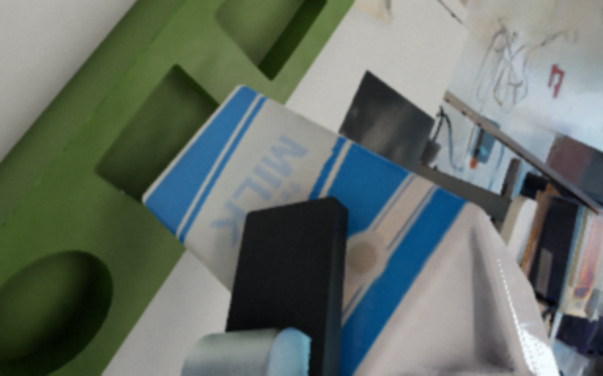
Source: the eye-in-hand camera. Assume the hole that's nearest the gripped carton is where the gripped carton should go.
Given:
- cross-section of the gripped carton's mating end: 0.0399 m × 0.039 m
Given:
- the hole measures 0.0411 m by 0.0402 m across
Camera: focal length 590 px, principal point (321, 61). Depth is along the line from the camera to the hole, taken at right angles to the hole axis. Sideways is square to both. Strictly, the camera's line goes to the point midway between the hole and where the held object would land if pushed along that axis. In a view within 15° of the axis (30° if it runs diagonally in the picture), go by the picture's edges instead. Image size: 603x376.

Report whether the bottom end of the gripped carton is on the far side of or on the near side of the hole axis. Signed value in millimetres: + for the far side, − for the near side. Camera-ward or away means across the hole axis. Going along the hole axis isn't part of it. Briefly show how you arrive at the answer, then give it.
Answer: Leading end at (230, 173), hole at (173, 146)
Gap along the axis ≈ 35.2 mm
Pushed straight in, it lands at (160, 135)
Its miss has a component of 16.8 px to the near side
Scale that way ≈ 2.42 px/mm
Offset = 16.8 / 2.42 = 6.9 mm
So: -6.9

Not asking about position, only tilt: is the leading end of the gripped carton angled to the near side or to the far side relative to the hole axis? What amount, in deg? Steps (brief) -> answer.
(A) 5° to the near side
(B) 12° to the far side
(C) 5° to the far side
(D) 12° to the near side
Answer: If it were straight, the gripped carton would be seen about 46° from end-on
It's seen about 41° from end-on
Its rear end leans 46 - 41 = 5° to the near side, so its leading end points to the far side
So: C

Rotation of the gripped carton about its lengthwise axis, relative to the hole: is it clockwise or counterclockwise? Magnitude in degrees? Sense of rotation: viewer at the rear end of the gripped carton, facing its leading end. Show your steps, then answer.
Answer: Across its leading end, its midline runs from (183, 230) to (273, 120)
Matched to the hole, that would run from (184, 231) to (272, 119)
So it's rolled about 2° clockwise
So: 2° clockwise

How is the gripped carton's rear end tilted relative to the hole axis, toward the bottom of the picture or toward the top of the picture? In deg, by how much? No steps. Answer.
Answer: 5° down

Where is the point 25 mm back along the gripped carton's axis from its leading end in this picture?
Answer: (283, 212)

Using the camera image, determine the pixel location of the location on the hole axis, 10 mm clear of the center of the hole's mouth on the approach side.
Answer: (191, 156)

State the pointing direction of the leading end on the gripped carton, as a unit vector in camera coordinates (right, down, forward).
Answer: [-0.64, -0.25, 0.72]
